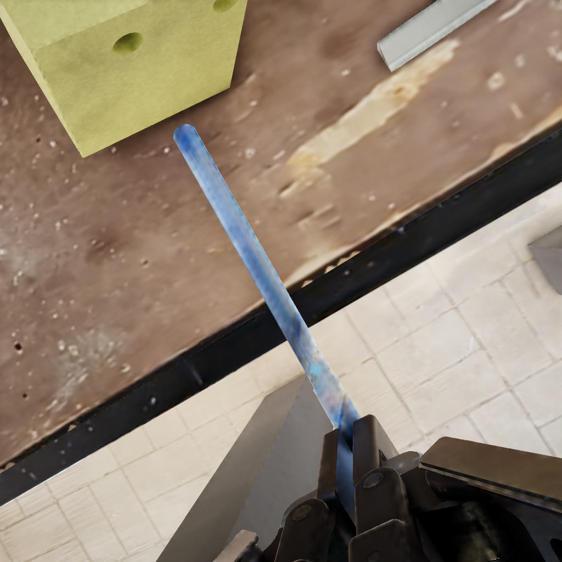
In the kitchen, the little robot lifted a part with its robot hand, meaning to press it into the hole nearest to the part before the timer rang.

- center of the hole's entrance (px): (127, 44)
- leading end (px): (181, 129)
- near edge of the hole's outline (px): (122, 36)
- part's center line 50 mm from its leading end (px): (253, 257)
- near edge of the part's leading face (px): (179, 124)
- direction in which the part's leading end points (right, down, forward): [-0.49, -0.87, 0.06]
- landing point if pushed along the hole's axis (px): (132, 48)
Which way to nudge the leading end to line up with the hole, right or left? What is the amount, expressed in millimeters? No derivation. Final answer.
left, 0.8 mm
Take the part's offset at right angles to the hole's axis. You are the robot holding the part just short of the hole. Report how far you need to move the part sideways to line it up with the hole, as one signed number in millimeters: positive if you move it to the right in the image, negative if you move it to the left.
-0.8 mm
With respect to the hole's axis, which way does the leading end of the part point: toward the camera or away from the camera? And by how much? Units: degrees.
away, 3 degrees
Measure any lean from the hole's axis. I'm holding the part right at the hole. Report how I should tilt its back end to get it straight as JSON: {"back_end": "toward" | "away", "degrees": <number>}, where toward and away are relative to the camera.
{"back_end": "away", "degrees": 3}
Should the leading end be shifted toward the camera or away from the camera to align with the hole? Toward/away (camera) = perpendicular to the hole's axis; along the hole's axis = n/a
toward
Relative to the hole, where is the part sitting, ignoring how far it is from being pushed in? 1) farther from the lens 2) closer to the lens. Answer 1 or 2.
1
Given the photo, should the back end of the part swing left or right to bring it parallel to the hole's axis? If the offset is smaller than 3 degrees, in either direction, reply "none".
none
